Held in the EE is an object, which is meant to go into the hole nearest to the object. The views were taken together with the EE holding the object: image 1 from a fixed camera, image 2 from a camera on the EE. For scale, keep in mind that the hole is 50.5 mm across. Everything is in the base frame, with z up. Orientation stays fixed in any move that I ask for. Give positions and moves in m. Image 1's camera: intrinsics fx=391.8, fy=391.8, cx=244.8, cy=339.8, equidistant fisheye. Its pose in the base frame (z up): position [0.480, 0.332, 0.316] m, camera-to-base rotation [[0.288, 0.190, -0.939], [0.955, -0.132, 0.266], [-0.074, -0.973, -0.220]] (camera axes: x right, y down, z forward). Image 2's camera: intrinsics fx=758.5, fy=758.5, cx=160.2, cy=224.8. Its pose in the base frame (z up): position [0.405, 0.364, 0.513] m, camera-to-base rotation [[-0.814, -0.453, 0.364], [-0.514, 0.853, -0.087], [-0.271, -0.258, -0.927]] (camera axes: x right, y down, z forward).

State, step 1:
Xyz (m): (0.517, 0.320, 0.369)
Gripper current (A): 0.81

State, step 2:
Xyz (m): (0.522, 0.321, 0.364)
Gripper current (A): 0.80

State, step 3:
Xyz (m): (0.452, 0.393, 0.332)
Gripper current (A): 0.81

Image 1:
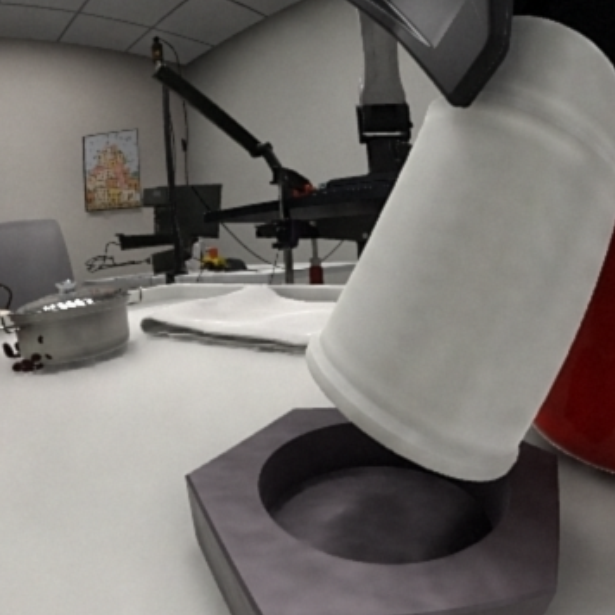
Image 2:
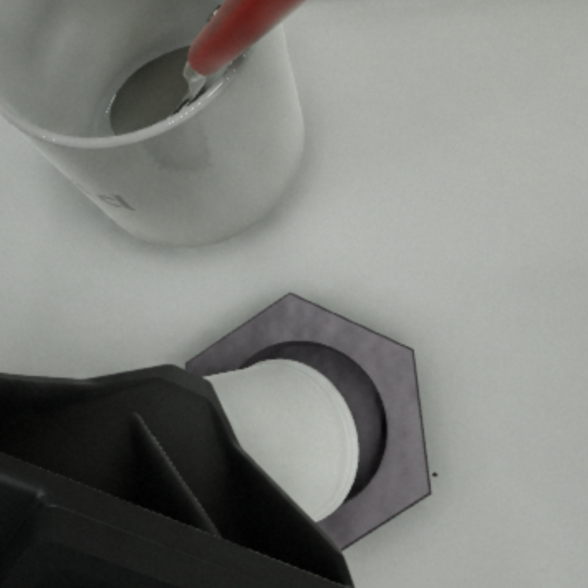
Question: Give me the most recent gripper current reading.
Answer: 0.81 A
